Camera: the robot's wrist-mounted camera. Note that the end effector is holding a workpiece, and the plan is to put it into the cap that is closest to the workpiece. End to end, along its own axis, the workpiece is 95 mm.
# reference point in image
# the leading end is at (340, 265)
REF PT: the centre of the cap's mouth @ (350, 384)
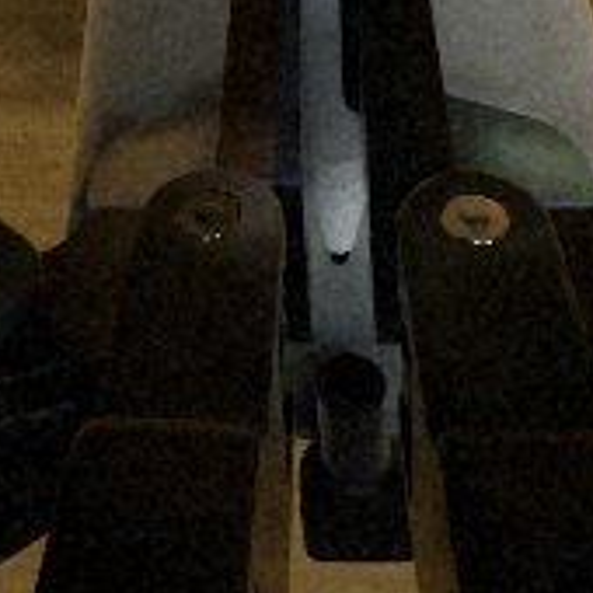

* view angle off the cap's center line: 30.3°
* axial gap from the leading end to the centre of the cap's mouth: 27.3 mm
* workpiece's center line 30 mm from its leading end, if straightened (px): (328, 103)
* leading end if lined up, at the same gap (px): (342, 266)
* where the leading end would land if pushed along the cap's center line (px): (348, 383)

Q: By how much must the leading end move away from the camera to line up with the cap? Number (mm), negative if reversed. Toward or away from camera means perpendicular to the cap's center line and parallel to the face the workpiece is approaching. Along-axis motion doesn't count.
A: -0.1

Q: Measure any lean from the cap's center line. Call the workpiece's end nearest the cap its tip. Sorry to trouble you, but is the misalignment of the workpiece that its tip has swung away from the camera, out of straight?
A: No

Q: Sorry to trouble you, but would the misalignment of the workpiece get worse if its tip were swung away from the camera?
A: No

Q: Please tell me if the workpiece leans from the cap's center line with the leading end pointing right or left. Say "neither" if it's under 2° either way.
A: neither
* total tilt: 7.9°
